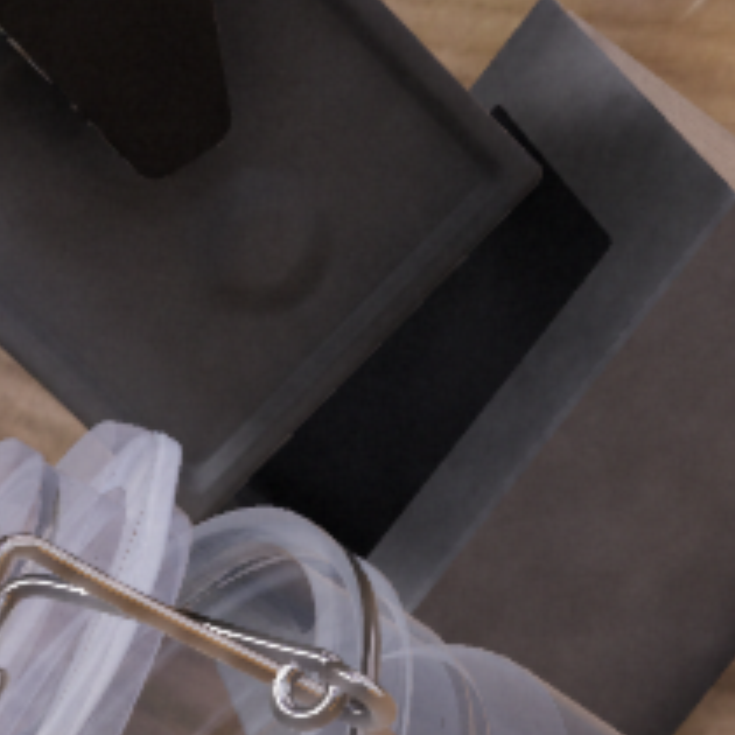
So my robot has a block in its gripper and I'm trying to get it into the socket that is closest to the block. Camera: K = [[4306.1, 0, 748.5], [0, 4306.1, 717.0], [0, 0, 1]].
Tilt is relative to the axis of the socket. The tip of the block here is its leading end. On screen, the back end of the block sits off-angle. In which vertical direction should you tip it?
Down
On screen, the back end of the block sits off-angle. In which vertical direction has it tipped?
Up
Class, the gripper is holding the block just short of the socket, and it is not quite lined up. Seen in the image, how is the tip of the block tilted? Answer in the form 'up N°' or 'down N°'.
down 9°
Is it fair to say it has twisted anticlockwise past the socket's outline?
Yes
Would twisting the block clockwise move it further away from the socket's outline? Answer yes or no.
No
